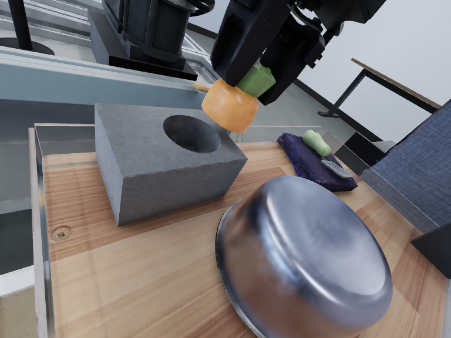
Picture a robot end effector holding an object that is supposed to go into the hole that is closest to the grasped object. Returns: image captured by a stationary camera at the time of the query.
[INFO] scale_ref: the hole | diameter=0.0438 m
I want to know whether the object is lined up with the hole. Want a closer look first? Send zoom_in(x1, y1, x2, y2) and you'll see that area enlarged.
zoom_in(110, 20, 290, 200)
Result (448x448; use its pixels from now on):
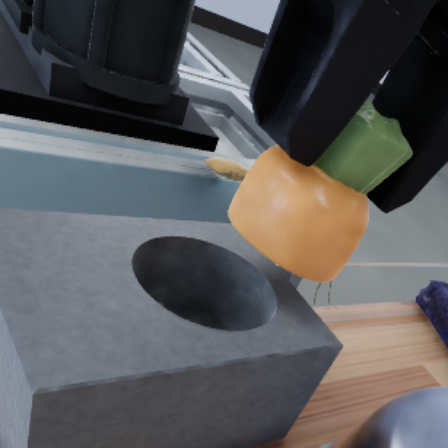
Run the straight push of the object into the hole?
Not yet. Swing the object's back end 8 deg left and 7 deg closer to the camera, pivoting on its lower end. Shift the object 16.1 mm left and 13.0 mm closer to the camera. Then push it straight in.
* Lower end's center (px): [281, 245]
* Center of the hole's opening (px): [207, 280]
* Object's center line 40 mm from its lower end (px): [361, 119]
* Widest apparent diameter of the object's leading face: 126 px
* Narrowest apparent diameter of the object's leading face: 37 px
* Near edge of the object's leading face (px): [277, 267]
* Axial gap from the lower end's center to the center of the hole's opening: 13.5 mm
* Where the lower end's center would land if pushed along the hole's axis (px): [265, 280]
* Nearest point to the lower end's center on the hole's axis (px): [222, 240]
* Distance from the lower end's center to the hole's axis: 20.7 mm
